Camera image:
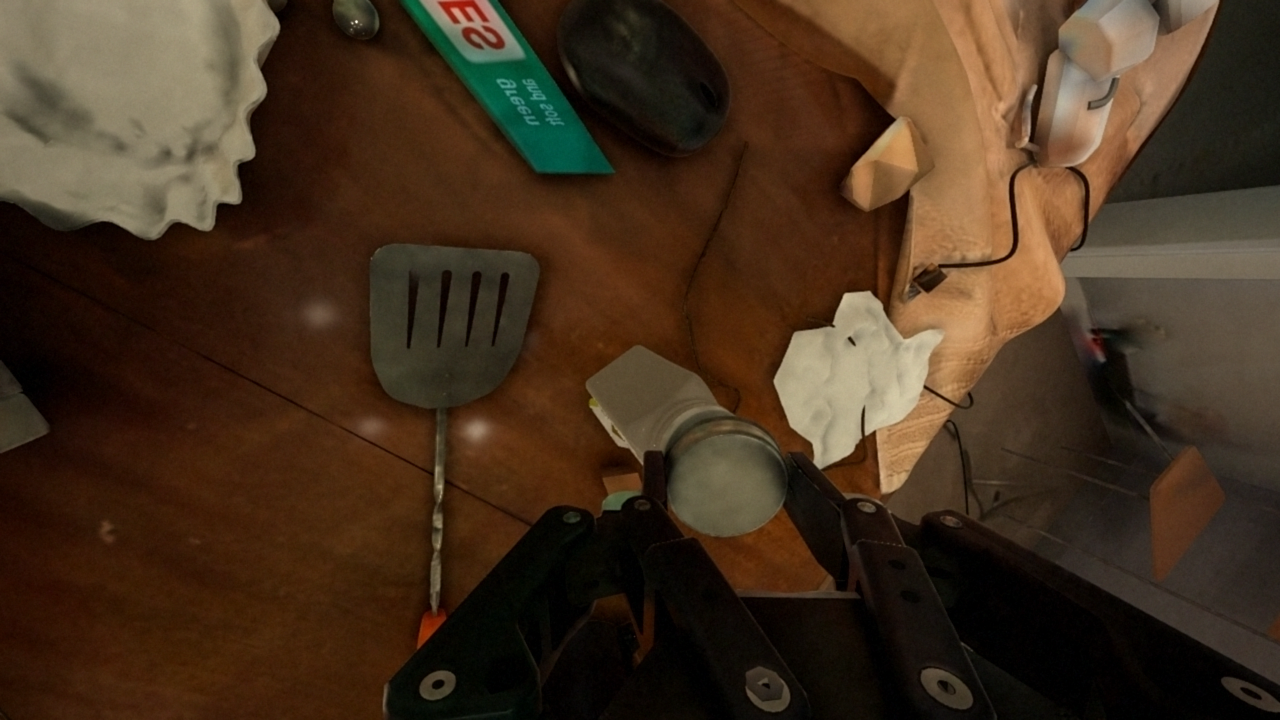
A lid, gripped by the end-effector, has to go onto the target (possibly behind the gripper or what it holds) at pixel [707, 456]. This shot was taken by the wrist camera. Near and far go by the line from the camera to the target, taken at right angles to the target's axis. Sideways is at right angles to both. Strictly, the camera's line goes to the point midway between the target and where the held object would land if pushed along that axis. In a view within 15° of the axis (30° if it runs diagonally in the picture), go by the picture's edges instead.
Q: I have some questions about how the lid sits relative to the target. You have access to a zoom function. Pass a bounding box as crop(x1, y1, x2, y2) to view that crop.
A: crop(550, 340, 780, 570)
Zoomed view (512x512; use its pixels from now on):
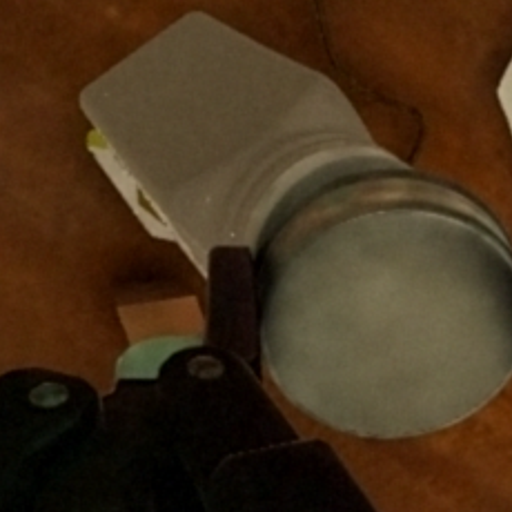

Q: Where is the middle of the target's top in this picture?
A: (351, 259)

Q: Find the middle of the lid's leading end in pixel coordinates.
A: (383, 288)

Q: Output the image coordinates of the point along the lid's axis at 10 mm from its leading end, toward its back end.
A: (394, 324)

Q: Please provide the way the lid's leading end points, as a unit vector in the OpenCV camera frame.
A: [0.01, -0.32, 0.95]

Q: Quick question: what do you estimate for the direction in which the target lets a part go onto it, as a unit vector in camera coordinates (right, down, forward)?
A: [-0.34, -0.19, 0.92]

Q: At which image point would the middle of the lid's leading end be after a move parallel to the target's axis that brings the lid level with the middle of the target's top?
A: (349, 260)

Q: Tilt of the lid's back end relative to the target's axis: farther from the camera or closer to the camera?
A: Closer

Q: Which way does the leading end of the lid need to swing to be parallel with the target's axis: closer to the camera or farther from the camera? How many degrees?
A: Closer, 10°

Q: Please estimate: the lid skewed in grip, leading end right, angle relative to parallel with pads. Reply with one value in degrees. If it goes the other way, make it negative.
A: 0

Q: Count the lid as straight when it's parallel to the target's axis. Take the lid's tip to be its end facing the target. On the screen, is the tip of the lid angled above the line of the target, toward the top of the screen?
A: Yes

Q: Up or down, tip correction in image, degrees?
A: Down 19°

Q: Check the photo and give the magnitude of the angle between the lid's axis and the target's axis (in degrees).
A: 21°
